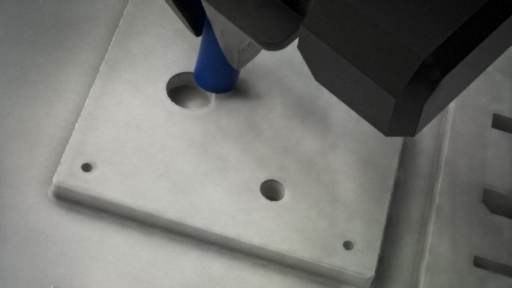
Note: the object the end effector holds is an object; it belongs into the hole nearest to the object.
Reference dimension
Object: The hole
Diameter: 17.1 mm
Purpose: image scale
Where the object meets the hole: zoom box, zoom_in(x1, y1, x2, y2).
zoom_in(120, 0, 280, 160)
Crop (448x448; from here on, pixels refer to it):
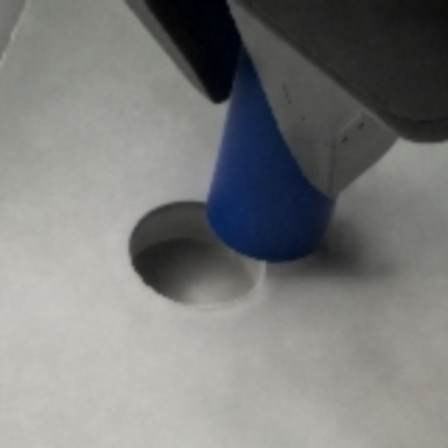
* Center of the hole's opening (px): (198, 252)
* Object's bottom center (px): (267, 217)
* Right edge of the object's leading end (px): (328, 231)
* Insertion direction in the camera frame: [-0.18, 0.61, 0.77]
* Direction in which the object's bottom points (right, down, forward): [-0.19, 0.62, 0.76]
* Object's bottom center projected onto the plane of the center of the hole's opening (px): (267, 219)

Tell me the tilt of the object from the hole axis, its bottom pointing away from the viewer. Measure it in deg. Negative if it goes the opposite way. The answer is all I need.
-1

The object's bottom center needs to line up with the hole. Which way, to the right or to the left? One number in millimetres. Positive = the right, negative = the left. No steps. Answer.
-7.6

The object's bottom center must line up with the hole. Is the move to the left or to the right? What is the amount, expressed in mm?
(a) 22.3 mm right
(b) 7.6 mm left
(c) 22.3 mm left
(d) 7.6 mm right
b

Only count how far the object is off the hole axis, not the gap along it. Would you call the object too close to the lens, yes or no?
No

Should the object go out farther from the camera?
No
